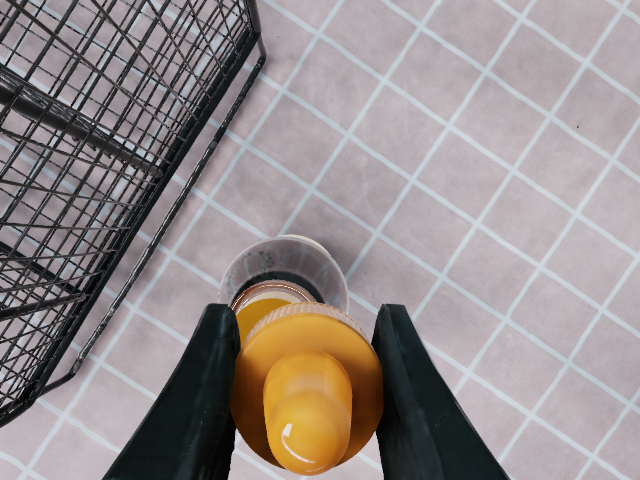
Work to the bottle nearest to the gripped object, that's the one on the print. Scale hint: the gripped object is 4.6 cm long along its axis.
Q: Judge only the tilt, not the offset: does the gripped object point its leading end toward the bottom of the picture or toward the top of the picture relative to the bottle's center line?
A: down
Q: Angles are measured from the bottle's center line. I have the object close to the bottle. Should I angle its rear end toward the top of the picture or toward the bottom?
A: Bottom
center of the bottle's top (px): [271, 342]
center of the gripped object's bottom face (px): [306, 371]
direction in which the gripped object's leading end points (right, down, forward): [-0.03, 0.07, 1.00]
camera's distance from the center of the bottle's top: 13.8 cm
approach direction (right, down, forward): [-0.02, -0.03, 1.00]
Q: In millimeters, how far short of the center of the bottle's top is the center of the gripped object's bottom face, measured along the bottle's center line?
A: Can't tell exactly when looking along the axis: about 17 to 32 mm. A look from the side would help.
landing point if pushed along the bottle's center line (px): [307, 343]
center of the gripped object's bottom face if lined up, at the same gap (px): [262, 371]
